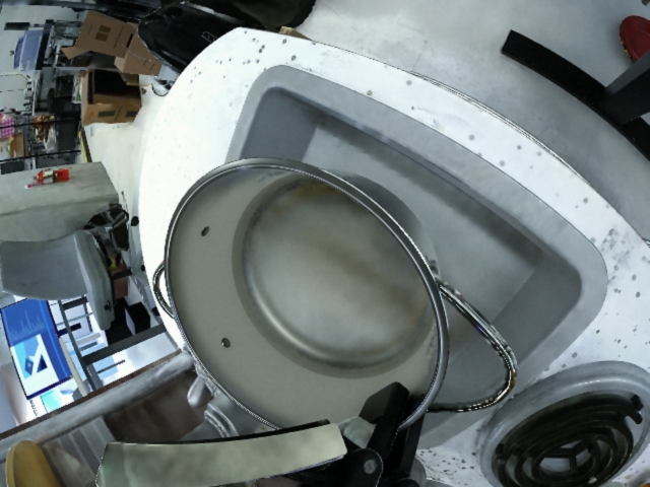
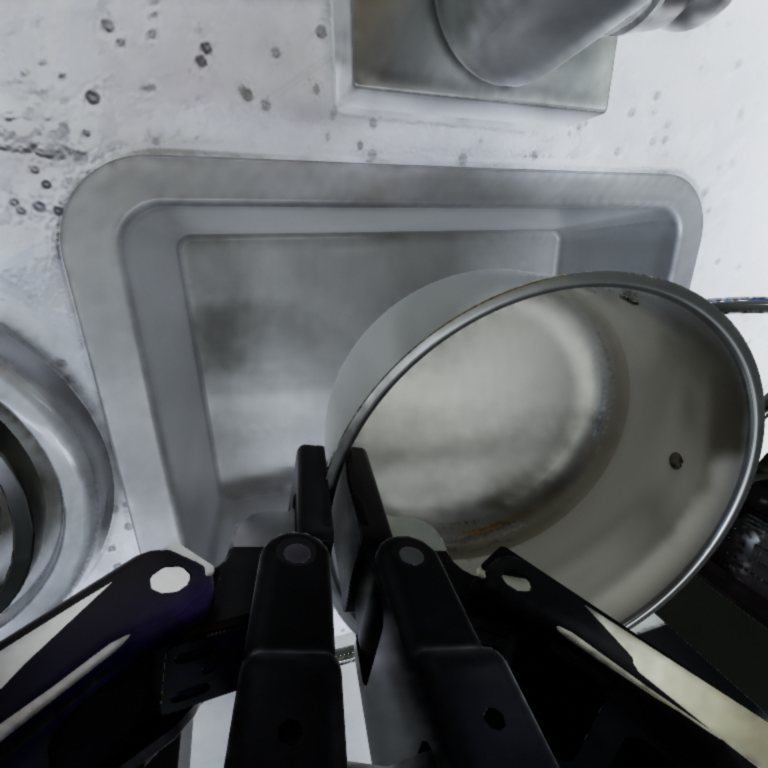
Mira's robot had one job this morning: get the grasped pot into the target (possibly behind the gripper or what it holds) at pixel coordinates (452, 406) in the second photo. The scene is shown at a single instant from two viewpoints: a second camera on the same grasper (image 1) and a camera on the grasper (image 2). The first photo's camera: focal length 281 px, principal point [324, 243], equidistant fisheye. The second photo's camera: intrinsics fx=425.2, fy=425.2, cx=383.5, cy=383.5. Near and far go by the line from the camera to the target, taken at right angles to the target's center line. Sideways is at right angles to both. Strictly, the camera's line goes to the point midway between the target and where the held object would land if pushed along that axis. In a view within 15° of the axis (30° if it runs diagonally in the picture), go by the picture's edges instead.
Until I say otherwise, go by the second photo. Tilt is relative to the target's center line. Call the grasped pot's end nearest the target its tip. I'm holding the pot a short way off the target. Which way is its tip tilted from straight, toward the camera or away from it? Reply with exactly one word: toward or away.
away
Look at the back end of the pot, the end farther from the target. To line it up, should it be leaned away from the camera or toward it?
Away
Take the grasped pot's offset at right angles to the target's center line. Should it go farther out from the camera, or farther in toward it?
Farther in toward the camera, 1.3 mm.
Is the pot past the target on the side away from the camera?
Yes
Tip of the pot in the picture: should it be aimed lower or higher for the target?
lower
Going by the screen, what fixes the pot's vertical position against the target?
Bring it lower
